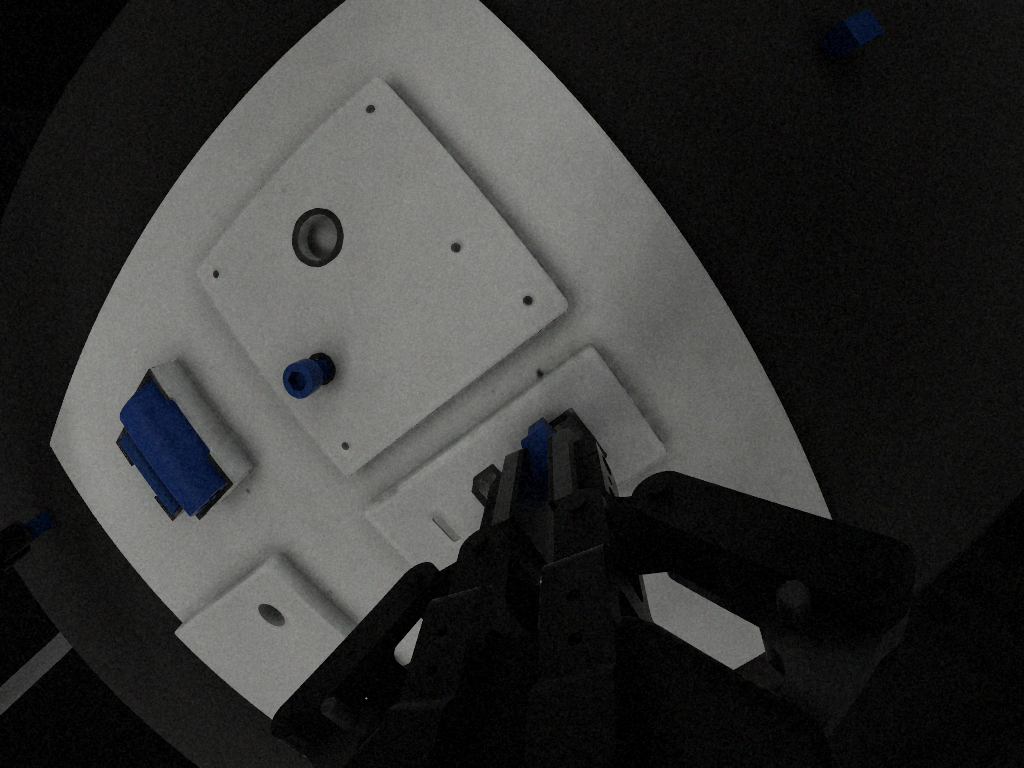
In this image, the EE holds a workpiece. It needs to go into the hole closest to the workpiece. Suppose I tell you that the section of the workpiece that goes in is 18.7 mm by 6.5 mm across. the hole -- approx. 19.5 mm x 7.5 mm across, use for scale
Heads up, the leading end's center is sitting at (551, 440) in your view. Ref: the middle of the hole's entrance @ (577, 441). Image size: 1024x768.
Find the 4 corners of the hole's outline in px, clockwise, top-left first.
(553, 427), (570, 415), (600, 455), (584, 466)
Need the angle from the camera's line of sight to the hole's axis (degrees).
23
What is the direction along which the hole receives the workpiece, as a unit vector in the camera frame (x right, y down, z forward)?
[0.07, -0.27, 0.96]
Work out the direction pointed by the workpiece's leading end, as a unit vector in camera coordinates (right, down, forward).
[0.07, -0.38, 0.92]
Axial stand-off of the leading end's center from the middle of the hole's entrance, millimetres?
3 mm
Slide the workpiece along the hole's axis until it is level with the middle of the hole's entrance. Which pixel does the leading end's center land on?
(551, 437)
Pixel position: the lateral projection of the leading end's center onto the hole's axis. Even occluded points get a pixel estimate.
(577, 444)
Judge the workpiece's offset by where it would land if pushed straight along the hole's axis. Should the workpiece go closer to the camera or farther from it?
Farther
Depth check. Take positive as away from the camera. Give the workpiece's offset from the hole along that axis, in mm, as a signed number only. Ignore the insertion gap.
-3
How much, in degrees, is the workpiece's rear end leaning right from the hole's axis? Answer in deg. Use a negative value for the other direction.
-1
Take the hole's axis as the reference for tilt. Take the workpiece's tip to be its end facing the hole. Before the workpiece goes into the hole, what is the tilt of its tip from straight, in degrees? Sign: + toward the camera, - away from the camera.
+6°
